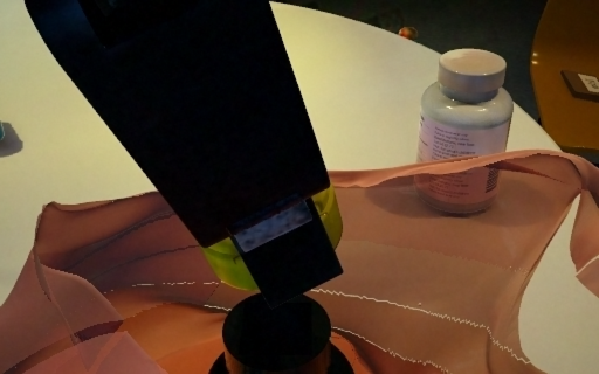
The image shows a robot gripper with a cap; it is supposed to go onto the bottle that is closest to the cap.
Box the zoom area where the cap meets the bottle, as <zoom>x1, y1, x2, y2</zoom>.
<zoom>140, 84, 430, 374</zoom>
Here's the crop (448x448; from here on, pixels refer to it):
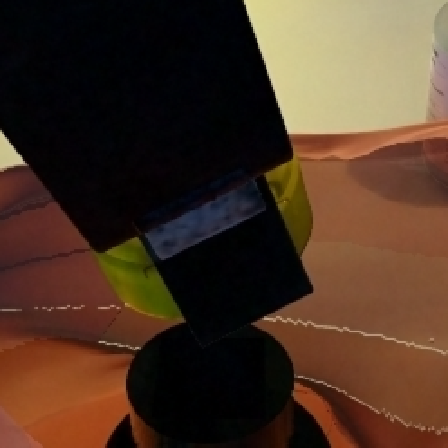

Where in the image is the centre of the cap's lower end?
[208, 238]

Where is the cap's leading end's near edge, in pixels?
[215, 314]

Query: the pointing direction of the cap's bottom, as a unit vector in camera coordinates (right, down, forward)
[0.27, 0.76, 0.59]

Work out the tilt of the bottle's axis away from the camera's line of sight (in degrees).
43.5°

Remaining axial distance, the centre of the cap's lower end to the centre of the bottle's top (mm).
26.5 mm

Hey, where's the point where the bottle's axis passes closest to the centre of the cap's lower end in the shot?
[203, 272]

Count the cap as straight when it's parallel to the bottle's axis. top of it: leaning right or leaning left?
left

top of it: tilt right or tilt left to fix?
right

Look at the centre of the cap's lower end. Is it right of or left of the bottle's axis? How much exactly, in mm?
right, 1.3 mm

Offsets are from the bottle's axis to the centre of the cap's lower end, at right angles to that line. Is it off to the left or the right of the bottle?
right

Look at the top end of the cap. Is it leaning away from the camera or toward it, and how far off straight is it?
Toward the camera, 2.5 degrees

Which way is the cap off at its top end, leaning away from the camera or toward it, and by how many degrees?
Toward the camera, 2.5°

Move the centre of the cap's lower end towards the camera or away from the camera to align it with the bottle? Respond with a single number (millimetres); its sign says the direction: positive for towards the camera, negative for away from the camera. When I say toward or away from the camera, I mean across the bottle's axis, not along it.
9.6
